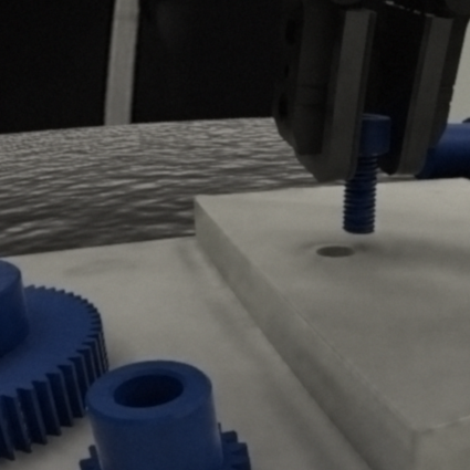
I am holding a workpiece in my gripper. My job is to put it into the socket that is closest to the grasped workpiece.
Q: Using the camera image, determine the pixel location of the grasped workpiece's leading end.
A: (358, 230)
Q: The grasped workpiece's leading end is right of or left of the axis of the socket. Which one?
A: Right
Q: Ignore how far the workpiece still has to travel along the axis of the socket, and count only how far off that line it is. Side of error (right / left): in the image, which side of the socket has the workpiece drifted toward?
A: Right
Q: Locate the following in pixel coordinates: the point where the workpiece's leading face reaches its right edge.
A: (375, 230)
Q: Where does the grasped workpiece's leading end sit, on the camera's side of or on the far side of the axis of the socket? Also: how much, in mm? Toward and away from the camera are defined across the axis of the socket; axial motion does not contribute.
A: Far side, 5.3 mm
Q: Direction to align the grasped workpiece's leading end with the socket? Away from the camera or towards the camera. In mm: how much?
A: Towards, 5.3 mm
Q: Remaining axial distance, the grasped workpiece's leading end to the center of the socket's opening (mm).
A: 3.4 mm
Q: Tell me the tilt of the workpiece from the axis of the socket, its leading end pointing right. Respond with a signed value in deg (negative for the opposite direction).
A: -1
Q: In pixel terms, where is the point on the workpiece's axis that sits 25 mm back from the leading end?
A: (363, 123)
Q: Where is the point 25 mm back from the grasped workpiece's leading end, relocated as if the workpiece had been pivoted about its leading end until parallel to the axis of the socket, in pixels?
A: (360, 122)
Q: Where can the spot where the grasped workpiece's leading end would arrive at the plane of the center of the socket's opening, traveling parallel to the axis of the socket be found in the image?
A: (358, 244)
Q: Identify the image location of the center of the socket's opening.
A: (336, 250)
